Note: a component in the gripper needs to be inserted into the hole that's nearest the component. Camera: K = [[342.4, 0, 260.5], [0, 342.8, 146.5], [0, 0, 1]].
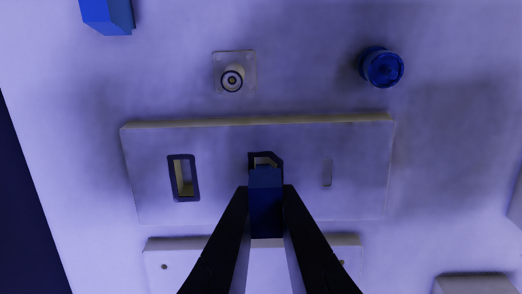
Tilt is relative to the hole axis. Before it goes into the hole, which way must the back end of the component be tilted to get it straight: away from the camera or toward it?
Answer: The back end must be tilted 3.8° away from the camera.
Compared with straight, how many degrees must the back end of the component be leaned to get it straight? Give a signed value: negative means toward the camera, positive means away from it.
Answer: +3.8°
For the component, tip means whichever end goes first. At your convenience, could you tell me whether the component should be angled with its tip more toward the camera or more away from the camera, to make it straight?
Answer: Toward
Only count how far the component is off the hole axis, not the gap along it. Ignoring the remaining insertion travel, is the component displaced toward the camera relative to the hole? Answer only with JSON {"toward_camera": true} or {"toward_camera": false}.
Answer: {"toward_camera": true}
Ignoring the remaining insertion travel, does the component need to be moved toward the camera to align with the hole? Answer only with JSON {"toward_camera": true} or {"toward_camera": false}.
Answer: {"toward_camera": false}
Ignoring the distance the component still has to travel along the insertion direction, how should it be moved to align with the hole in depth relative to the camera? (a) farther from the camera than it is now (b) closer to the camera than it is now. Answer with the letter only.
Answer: a
